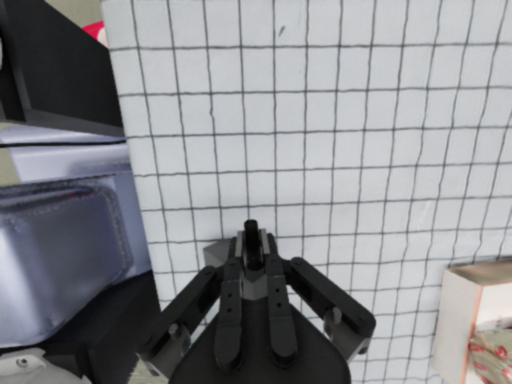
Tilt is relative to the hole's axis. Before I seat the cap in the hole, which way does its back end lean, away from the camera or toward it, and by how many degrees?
Toward the camera, by 10 degrees.
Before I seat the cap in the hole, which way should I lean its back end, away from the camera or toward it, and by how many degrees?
Away from the camera, by 10 degrees.
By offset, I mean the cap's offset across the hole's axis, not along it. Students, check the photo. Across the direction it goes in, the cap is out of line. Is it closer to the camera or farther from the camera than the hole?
Farther
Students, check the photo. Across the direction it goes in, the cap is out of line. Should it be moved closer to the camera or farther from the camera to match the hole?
Closer
